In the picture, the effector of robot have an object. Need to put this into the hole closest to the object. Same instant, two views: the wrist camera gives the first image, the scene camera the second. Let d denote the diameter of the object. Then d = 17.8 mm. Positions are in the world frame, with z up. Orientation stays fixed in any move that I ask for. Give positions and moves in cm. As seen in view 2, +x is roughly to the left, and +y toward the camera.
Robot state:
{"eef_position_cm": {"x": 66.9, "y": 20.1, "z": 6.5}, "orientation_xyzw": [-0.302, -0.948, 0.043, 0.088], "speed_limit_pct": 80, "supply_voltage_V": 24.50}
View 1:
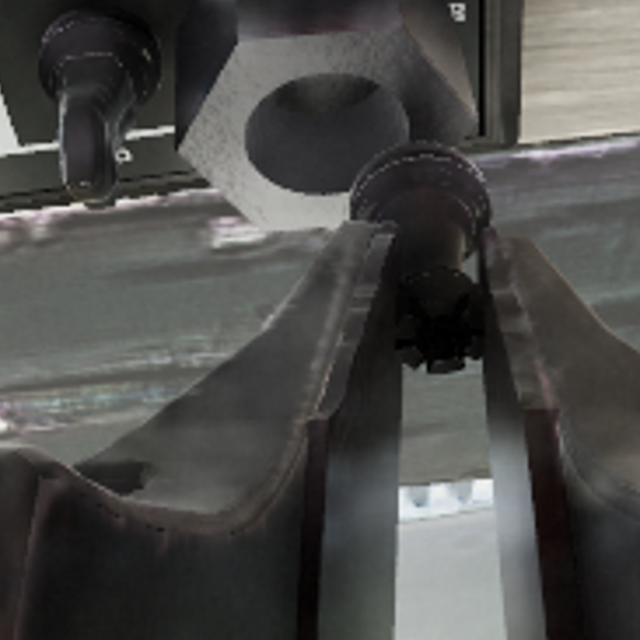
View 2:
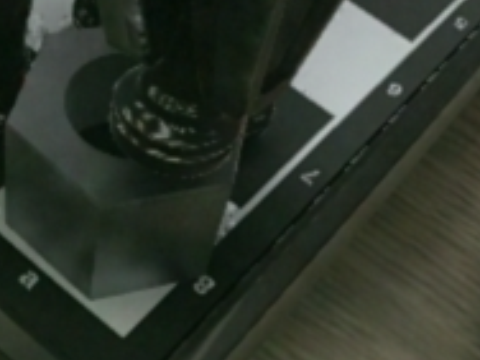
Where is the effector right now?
{"x": 66.9, "y": 20.1, "z": 6.5}
